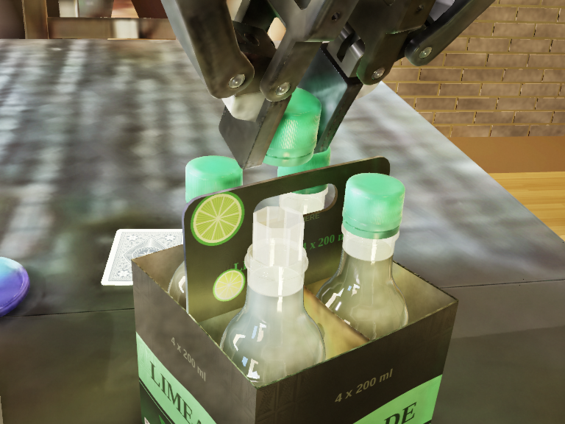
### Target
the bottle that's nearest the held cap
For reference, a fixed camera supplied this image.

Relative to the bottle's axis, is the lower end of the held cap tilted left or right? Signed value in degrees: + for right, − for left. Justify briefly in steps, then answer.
Lower end at (279, 149)
10 mm back along its center line: (282, 125)
If it were straight, that would be at (280, 123)
The difference has a component of 2.3 px right
At about 2.73 px/mm, that's 2.3 / 2.73 = 0.8 mm
Its top leans asin(0.8 / 10) = 5° that way, so its lower end points left
Final answer: -5
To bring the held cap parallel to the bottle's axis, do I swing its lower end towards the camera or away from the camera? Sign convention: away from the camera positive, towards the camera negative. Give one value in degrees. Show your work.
If it were straight, the held cap would be seen about 68° from end-on
It's seen about 61° from end-on
Its top leans 68 - 61 = 7° towards the camera, so its lower end points away from the camera
Final answer: -7
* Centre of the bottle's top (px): (278, 217)
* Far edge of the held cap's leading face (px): (280, 133)
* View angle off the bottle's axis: 62°
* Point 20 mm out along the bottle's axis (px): (280, 170)
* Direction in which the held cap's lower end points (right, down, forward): [-0.13, 0.81, 0.57]
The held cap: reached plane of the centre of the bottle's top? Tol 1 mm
No
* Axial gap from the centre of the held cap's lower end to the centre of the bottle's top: 27.9 mm
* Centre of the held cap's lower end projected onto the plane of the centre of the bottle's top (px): (276, 215)
